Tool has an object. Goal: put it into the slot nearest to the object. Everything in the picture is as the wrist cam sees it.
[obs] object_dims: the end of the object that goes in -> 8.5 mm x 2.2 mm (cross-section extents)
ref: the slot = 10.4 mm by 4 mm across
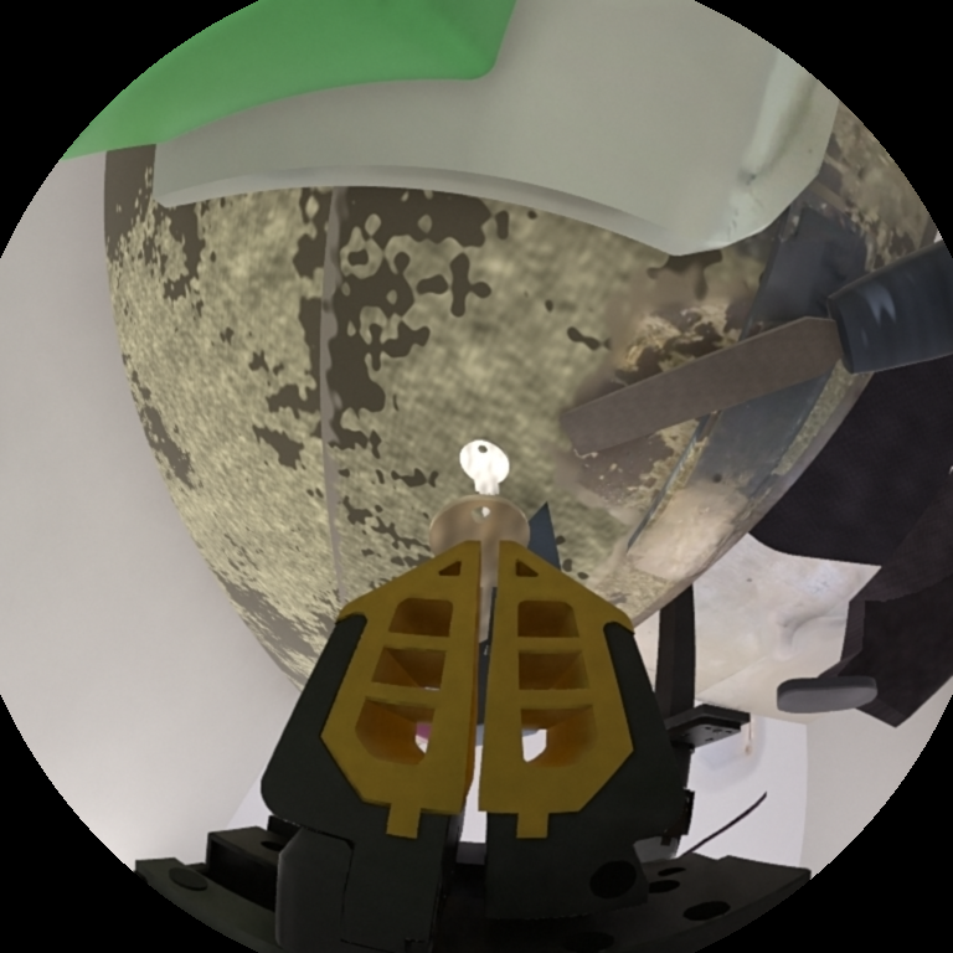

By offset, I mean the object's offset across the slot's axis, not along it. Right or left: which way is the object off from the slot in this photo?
It's off to the left.
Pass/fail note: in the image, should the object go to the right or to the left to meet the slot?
To the right
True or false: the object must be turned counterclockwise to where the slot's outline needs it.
False
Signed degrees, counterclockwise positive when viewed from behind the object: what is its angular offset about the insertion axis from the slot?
+22
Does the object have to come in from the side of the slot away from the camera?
Yes
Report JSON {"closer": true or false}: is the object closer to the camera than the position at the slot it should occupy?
{"closer": false}
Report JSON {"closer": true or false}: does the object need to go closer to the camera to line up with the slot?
{"closer": true}
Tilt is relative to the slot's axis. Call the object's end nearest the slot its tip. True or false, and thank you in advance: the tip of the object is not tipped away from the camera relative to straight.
True
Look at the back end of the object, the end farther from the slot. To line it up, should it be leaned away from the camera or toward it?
Toward it
